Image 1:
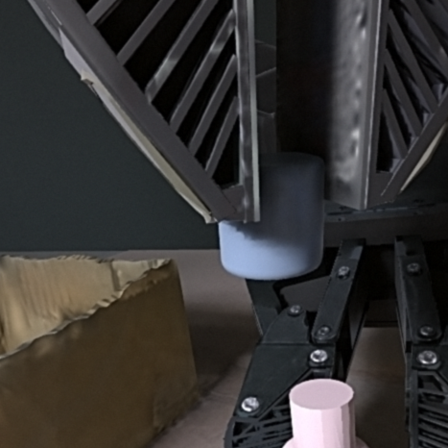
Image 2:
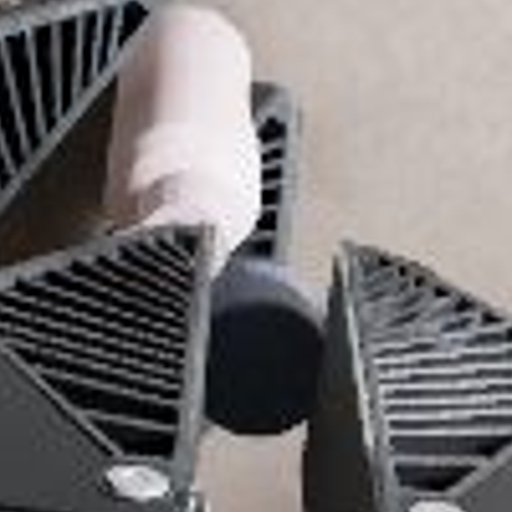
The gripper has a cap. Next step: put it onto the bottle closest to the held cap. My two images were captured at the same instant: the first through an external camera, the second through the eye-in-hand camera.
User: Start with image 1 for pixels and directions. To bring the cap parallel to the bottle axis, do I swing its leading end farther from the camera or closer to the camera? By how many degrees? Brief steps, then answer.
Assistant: Leading end at [271, 263]
10 mm back along its center line: [270, 196]
If it were straight, that would be at [264, 195]
The difference has a component of 0.8 px closer to the camera
At about 0.76 px/mm, that's 0.8 / 0.76 = 1.1 mm
Its back end leans asin(1.1 / 10) = 6° that way, so its leading end points farther from the camera
Final answer: closer, 6°
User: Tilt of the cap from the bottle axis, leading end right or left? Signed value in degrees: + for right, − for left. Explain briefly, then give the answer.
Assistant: Leading end at [271, 263]
10 mm back along its center line: [270, 196]
If it were straight, that would be at [264, 195]
The difference has a component of 5.4 px right
At about 7.03 px/mm, that's 5.4 / 7.03 = 0.8 mm
Its back end leans asin(0.8 / 10) = 5° that way, so its leading end points left
Final answer: -5
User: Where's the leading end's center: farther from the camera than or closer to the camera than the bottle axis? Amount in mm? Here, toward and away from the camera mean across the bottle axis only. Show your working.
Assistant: Image 1: leading end at [271, 263], bottle at [320, 393]
Image 2: leading end at [256, 325], bottle at [181, 247]
Let g be the gap along the axis, d the offset away from image 1's camera, and s the offset to the right in image 1
s ≈ -6.4 mm
In image 1 it looks 19.8 mm out along the axis: 0.87 g + 0.49 d + 0.02 s = 19.8
In image 2 it looks 8.5 mm out along the axis: 0.41 g + 0.81 d - 0.42 s = 8.5
Solving: g = 26.4 mm, d = -6.2 mm
Final answer: closer, 6.2 mm
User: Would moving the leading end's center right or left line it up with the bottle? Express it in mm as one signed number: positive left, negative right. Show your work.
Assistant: Leading end at [271, 263], bottle at [320, 393]
Gap along the axis ≈ 26.2 mm
Pushed straight on, it lands at [285, 412]
Its miss has a component of 36.5 px left
Scale that way ≈ 5.69 px/mm
Offset = 36.5 / 5.69 = 6.4 mm
Final answer: -6.4
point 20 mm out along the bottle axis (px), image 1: [314, 287]
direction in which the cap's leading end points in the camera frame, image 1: [0.07, 0.87, 0.48]
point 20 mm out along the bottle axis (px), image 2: [179, 318]
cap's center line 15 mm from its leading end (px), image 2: [258, 373]
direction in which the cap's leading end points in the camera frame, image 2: [-0.02, -0.22, 0.98]
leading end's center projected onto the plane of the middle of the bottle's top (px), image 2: [250, 231]
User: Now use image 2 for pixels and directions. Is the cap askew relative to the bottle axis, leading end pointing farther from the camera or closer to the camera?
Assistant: farther
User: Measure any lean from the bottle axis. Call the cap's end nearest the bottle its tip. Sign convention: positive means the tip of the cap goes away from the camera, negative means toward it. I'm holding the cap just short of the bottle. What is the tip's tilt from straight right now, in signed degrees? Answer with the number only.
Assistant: 7
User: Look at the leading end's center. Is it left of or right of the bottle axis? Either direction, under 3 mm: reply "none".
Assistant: right
